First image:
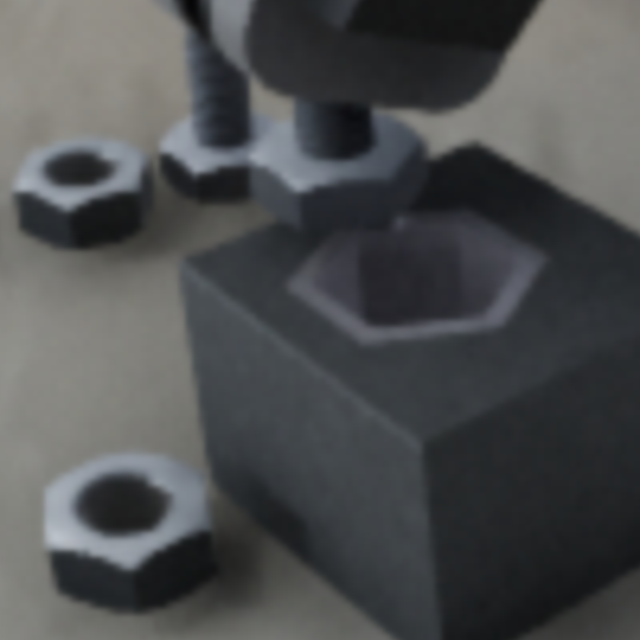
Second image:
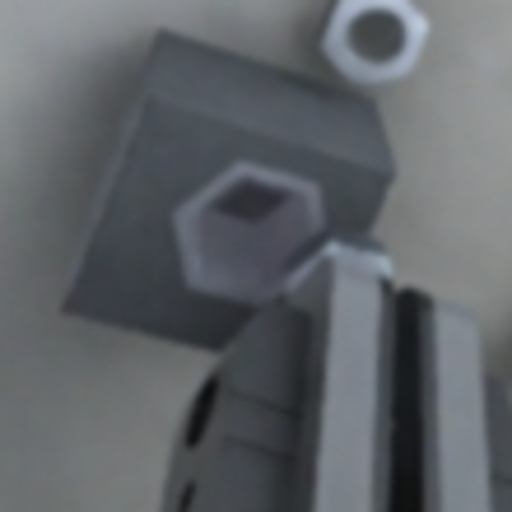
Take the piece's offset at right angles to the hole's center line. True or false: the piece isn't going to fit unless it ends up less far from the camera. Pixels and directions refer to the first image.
True
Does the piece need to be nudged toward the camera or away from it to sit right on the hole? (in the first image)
Toward it
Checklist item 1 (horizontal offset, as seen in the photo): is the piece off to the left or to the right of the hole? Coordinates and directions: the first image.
Left
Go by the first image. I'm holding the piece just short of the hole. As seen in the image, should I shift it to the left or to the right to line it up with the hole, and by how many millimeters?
To the right, 5 mm
